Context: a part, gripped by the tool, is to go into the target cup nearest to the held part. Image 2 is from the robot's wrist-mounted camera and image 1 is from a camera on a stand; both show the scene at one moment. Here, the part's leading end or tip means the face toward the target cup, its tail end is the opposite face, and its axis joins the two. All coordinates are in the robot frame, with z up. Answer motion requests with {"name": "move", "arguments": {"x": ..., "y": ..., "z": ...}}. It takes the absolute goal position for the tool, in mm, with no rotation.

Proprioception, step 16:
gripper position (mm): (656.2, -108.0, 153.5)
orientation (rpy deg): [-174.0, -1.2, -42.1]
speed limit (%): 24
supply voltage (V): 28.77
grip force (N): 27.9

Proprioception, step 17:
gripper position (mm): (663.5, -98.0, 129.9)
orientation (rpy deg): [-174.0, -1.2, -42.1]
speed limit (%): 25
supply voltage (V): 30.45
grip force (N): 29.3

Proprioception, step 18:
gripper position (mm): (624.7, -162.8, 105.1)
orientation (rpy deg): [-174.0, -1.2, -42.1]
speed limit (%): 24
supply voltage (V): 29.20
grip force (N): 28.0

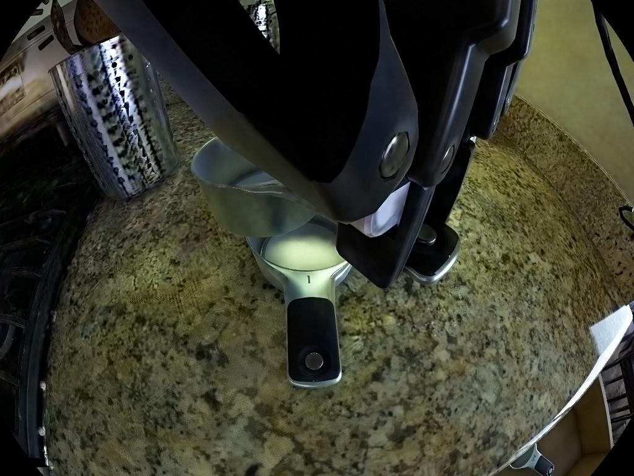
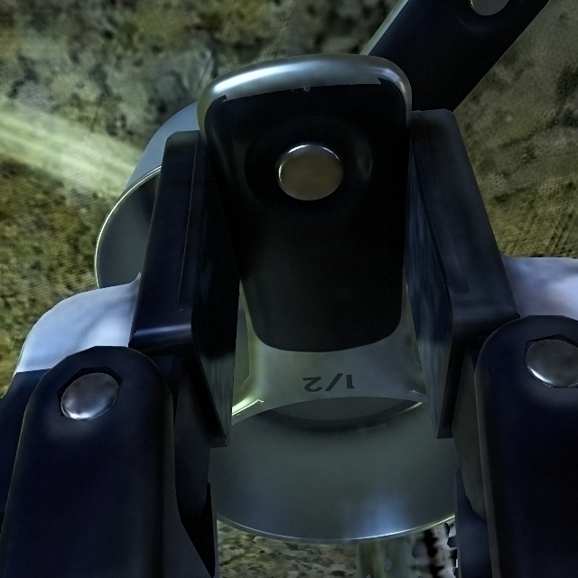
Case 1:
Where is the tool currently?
(624.7, -162.8, 105.1)

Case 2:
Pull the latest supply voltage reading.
29.20 V

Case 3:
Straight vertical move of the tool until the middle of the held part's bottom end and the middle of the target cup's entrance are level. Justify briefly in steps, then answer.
Now at (624.7, -162.8, 105.1)
Move by (0.0, 0.0, -22.9)
x: 624.7 + 0.0 = 624.7
y: -162.8 + 0.0 = -162.8
z: 105.1 - 22.9 = 82.2
So: {"name": "move", "arguments": {"x": 624.7, "y": -162.8, "z": 82.2}}
